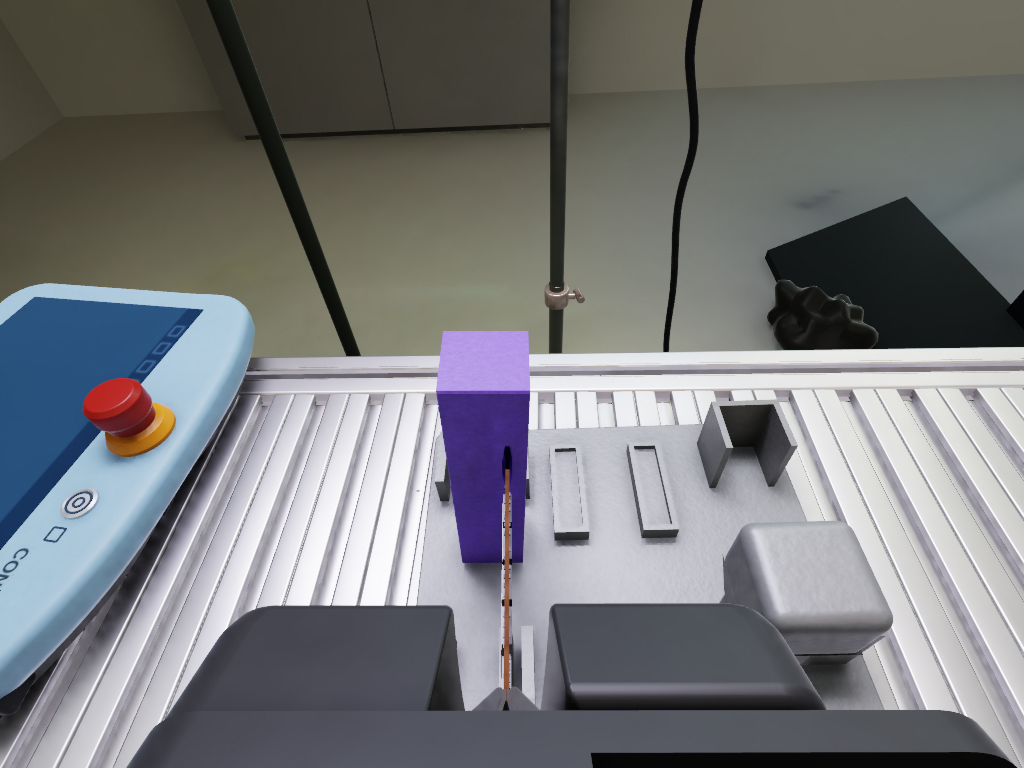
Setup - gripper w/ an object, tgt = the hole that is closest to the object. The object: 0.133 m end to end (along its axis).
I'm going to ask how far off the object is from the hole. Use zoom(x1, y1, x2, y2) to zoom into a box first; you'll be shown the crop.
zoom(210, 328, 650, 768)
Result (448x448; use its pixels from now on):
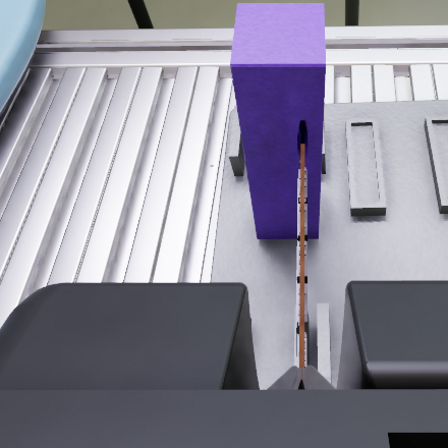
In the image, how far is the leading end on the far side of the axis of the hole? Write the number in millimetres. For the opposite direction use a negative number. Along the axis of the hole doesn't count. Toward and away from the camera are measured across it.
-4
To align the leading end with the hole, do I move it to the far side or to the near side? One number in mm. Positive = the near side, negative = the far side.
-4
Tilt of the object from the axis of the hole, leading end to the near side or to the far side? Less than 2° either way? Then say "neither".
neither
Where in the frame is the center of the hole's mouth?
(302, 143)
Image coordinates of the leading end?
(302, 166)
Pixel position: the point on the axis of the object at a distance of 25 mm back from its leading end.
(302, 229)
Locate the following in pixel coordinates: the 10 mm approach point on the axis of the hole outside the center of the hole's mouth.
(302, 165)
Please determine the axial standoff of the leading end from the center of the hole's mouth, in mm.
13
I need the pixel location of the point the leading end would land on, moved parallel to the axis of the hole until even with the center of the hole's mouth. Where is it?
(302, 137)
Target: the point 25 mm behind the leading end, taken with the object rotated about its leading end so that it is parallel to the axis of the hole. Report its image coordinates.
(302, 229)
